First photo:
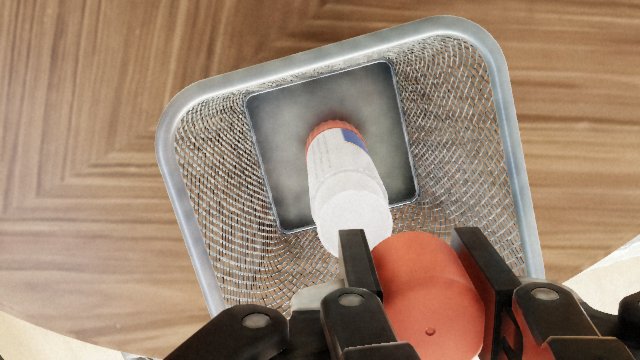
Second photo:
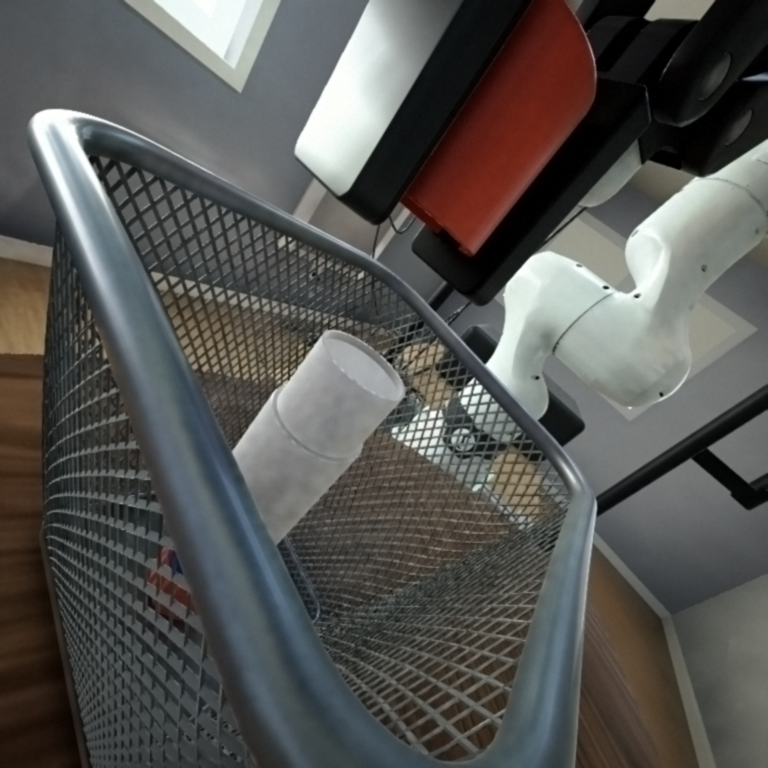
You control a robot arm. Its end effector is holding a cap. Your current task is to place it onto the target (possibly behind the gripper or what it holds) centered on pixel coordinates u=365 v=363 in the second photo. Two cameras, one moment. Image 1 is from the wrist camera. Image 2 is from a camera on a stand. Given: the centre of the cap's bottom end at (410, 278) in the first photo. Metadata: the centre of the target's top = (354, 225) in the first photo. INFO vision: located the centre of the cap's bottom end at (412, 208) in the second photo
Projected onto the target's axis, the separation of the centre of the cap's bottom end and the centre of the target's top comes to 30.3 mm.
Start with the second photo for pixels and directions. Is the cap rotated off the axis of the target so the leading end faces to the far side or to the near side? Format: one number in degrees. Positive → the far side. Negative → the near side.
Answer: -1
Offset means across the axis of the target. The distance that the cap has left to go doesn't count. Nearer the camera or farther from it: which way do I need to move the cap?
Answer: Farther from it.
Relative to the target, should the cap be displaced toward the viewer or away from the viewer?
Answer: Away from the viewer
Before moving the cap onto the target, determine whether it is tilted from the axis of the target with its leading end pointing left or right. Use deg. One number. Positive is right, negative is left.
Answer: 1
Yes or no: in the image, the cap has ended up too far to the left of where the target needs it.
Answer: Yes
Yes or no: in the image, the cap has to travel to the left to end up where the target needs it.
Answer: No
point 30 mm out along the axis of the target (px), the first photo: (365, 266)
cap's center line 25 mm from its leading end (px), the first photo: (429, 329)
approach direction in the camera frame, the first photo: [-0.04, -0.28, 0.96]
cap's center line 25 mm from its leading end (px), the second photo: (519, 54)
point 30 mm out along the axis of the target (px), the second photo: (457, 250)
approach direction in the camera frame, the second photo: [-0.60, 0.70, 0.37]
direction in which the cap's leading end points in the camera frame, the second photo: [-0.60, 0.72, 0.35]
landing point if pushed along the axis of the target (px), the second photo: (319, 339)
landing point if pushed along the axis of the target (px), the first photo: (392, 235)
